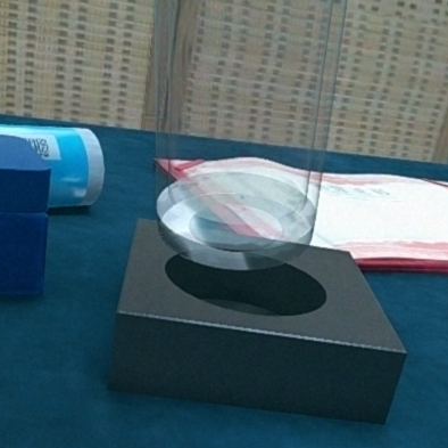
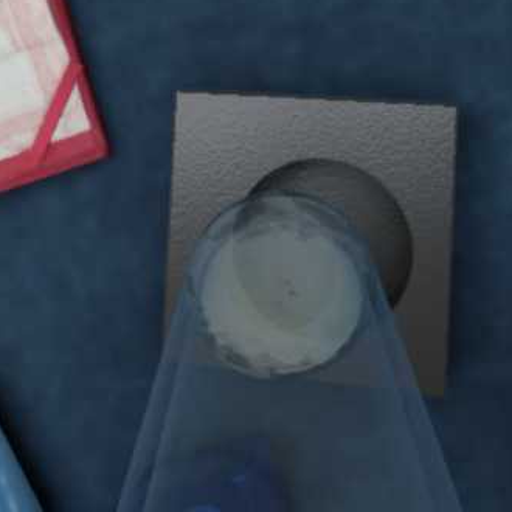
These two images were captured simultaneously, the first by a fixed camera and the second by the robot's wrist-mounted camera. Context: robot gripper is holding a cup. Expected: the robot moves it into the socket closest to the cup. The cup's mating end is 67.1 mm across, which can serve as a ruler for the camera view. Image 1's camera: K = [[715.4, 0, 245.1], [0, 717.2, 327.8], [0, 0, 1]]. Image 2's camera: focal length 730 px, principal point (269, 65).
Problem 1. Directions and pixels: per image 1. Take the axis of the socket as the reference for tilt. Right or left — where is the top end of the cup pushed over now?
It is pushed over to the left.
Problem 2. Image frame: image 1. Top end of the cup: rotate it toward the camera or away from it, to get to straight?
Away
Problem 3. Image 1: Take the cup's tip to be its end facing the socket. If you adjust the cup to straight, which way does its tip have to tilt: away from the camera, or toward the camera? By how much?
Toward the camera, 13 degrees
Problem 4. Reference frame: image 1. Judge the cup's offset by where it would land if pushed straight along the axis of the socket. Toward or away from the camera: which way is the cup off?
Away from the camera
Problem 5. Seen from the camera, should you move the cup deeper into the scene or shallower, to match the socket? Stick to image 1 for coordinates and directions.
Shallower
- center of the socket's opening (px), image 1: (246, 279)
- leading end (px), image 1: (235, 228)
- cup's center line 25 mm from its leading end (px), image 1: (239, 174)
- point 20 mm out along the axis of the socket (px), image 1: (255, 235)
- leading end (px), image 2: (280, 277)
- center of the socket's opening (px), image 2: (320, 249)
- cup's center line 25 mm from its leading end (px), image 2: (282, 308)
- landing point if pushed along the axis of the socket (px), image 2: (289, 265)
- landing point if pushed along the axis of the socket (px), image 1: (228, 266)
